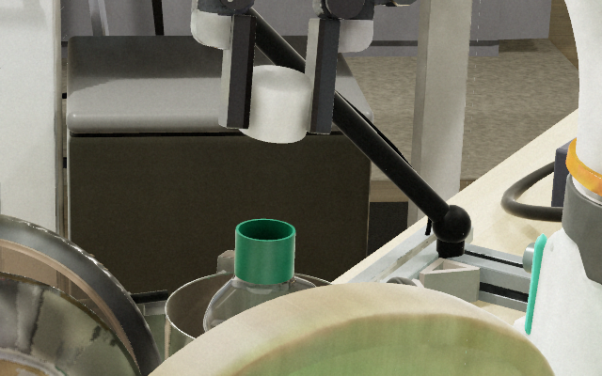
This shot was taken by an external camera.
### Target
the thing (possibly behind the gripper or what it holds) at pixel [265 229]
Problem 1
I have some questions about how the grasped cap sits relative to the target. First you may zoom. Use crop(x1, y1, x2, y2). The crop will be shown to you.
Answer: crop(180, 30, 400, 250)
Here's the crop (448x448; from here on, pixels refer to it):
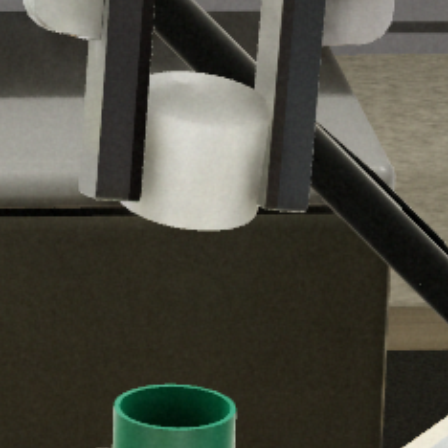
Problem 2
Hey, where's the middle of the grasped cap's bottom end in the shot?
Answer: (186, 200)
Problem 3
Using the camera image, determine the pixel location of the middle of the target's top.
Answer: (175, 406)
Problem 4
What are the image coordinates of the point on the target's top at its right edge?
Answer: (236, 408)
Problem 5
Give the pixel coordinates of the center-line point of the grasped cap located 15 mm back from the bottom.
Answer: (199, 115)
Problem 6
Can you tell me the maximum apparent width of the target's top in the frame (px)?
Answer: 123 px
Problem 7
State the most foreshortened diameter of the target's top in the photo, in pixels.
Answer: 45 px
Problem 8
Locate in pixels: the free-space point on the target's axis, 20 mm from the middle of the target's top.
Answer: (178, 292)
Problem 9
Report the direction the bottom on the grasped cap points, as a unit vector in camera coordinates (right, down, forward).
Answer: [-0.15, 0.89, 0.42]
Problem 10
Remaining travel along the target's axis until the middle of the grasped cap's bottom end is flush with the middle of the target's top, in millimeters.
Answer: 34.8 mm
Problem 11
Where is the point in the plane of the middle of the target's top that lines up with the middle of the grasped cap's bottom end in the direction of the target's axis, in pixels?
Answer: (180, 399)
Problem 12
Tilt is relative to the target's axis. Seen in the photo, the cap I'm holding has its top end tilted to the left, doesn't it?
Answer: No
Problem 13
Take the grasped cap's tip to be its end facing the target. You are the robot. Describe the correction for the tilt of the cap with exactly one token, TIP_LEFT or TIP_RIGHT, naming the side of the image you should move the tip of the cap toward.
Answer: TIP_RIGHT
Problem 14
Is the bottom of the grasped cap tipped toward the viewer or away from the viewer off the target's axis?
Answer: Away
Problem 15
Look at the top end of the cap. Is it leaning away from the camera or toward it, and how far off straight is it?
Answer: Toward the camera, 5 degrees
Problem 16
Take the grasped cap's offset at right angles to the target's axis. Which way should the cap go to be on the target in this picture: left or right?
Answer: left
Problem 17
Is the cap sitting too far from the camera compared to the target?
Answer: Yes
